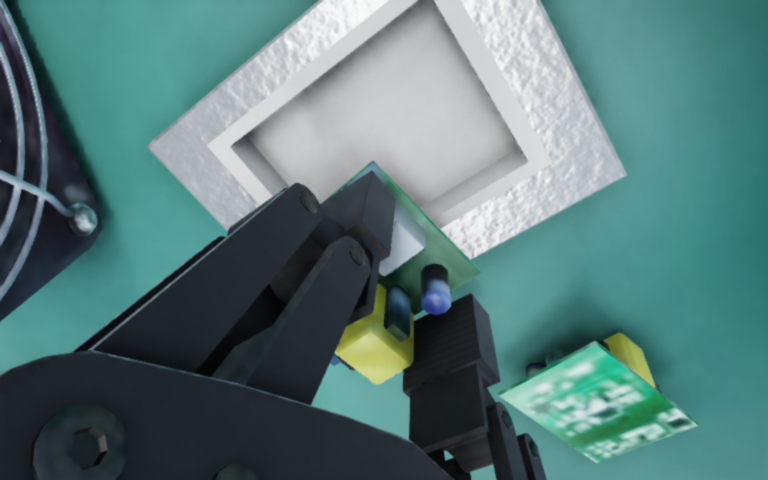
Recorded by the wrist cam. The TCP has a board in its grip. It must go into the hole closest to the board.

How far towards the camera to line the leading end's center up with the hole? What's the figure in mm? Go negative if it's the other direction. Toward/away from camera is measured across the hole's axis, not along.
28.4
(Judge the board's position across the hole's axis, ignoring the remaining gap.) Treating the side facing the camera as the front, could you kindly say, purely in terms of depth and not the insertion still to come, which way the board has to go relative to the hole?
Toward the front
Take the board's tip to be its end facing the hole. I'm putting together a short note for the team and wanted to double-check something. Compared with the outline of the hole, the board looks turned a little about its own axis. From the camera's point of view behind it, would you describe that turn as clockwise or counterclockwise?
Counterclockwise
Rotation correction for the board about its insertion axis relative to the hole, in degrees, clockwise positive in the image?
+7
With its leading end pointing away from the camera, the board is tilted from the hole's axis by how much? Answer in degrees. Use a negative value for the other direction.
-4
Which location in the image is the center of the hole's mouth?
(378, 154)
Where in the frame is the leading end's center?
(351, 276)
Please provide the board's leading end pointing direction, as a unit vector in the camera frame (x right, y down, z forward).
[0.06, -0.54, 0.84]
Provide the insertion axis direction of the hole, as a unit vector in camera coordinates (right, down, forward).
[0.05, -0.48, 0.88]
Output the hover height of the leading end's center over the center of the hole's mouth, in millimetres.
6.0 mm
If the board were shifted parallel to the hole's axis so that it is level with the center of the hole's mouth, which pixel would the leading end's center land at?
(353, 262)
